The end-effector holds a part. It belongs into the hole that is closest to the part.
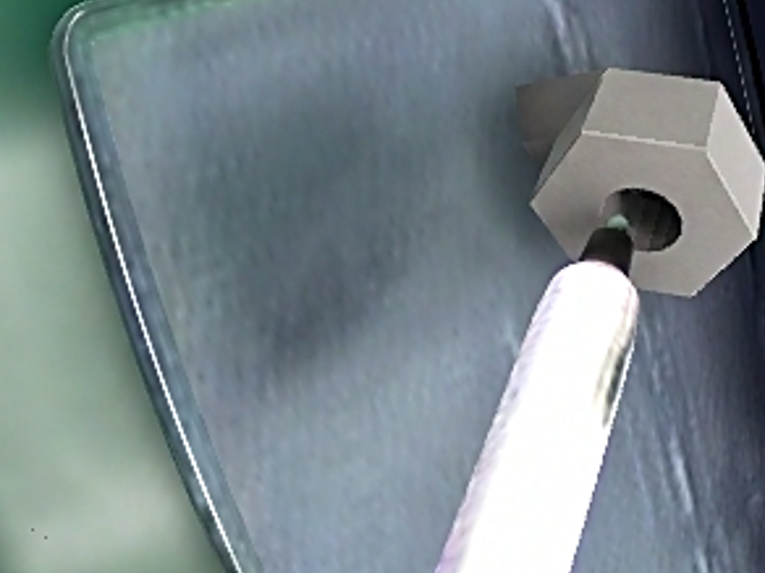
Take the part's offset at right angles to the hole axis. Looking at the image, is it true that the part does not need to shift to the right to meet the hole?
No
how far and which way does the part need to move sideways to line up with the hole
3.6 mm right
